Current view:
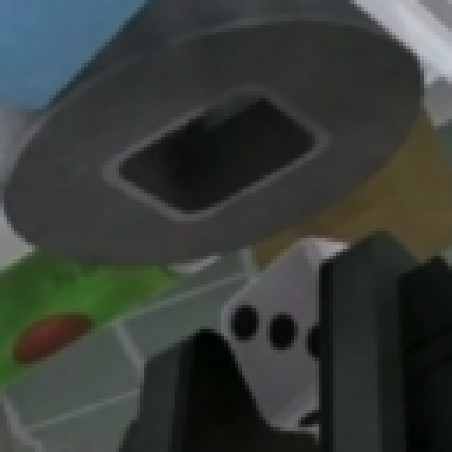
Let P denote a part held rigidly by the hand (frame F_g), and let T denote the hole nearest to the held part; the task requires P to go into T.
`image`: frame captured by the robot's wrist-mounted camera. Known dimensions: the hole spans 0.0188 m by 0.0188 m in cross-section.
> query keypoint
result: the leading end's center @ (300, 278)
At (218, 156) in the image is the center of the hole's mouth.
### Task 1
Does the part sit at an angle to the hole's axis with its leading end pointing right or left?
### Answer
Left

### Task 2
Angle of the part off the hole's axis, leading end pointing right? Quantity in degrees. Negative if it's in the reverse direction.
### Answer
-5.8

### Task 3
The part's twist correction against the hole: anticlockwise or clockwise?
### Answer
The twist correction is clockwise.

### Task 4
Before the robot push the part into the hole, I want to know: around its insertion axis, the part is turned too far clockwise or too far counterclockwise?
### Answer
Too far counterclockwise

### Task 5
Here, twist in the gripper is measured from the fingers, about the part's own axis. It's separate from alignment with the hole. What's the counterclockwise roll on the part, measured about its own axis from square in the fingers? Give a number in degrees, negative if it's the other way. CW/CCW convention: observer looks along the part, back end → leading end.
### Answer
8.1

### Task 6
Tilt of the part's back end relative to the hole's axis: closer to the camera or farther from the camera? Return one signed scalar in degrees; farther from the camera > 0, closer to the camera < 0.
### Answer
-1.5

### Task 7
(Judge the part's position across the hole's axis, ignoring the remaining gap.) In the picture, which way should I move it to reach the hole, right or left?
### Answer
left

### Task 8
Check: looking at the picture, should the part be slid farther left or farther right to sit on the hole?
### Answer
Farther left

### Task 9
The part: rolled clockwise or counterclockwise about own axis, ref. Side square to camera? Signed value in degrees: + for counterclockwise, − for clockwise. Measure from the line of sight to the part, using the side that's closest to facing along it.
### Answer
31.0

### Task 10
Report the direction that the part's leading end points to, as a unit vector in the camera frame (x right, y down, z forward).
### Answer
[-0.40, -0.82, 0.42]

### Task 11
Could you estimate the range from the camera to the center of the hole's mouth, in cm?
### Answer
19.8 cm

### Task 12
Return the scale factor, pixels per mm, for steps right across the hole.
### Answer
8.9

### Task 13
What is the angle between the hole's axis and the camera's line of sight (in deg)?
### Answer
60.8°

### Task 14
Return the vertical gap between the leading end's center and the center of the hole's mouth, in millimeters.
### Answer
18 mm

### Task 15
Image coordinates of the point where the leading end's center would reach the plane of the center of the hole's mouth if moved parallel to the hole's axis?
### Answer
(251, 142)
